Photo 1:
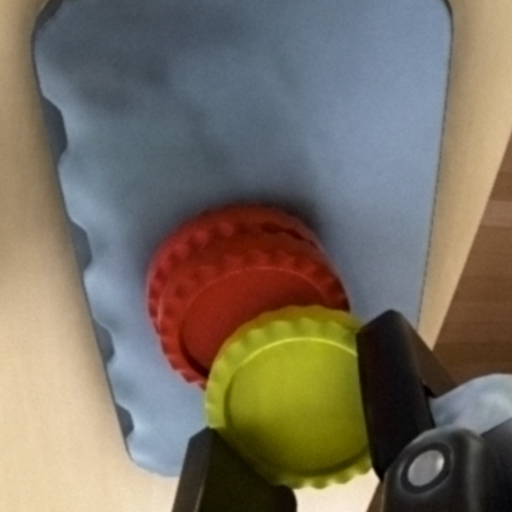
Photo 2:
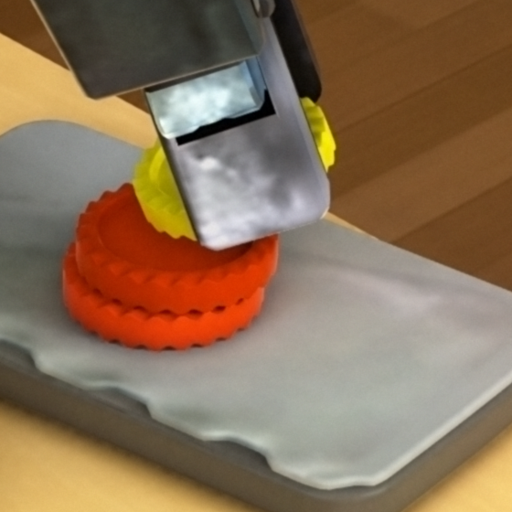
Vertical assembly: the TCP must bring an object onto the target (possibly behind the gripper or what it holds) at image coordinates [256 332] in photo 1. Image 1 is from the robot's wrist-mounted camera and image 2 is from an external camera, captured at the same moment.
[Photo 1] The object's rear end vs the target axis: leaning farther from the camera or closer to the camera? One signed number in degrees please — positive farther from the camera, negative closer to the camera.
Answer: -18

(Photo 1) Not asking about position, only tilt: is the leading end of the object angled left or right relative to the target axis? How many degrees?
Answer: right, 10°

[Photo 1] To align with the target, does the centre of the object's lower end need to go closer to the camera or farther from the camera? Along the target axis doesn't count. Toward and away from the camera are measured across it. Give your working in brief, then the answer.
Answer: Photo 1: leading end at [306, 392], target at [256, 332]
Photo 2: leading end at [240, 179], target at [177, 227]
Let g be the gap along the axis, d the offset away from photo 1's camera, and s the offset to the right in photo 1
s ≈ 5.5 mm
In photo 1 it looks 11.5 mm out along the axis: 0.67 g + 0.74 d - 0.03 s = 11.5
In photo 2 it looks 7.6 mm out along the axis: 0.85 g - 0.24 d + 0.47 s = 7.6
Solving: g = 8.2 mm, d = 8.3 mm
Answer: closer
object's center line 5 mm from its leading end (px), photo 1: [305, 408]
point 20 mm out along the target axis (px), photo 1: [277, 423]
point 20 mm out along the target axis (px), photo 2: [178, 117]
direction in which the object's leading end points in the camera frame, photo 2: [0.31, 0.79, 0.52]
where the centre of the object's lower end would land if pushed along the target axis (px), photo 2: [239, 223]
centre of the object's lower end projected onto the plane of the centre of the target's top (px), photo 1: [297, 358]
